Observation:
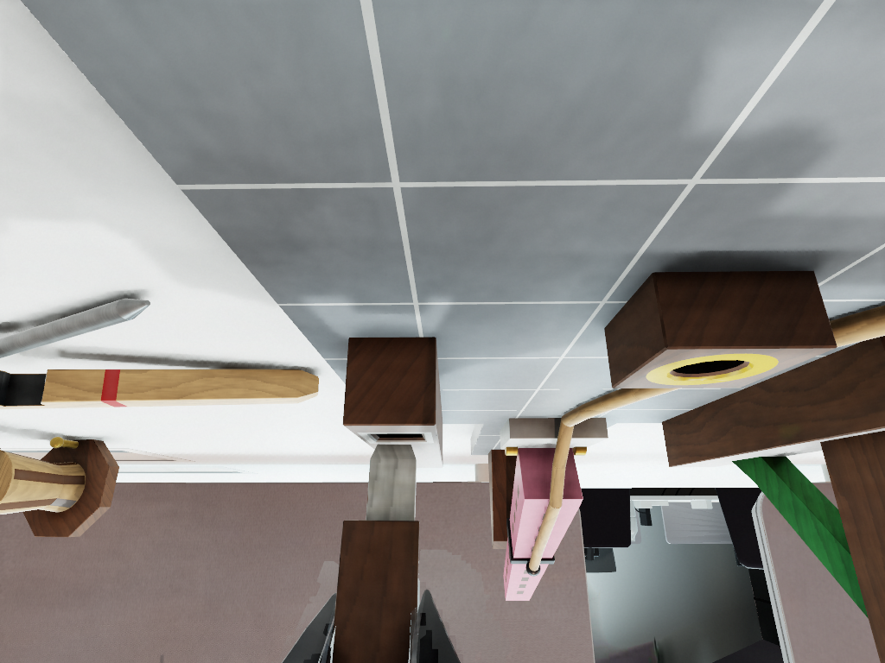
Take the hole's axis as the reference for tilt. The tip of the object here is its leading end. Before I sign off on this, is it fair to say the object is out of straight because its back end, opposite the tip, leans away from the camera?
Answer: No

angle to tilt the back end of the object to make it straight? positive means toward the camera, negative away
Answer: -5.2°

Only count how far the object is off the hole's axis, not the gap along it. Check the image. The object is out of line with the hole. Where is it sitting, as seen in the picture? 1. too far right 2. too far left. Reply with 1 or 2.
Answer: 2

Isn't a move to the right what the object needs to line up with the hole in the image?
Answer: Yes

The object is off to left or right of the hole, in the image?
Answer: Left
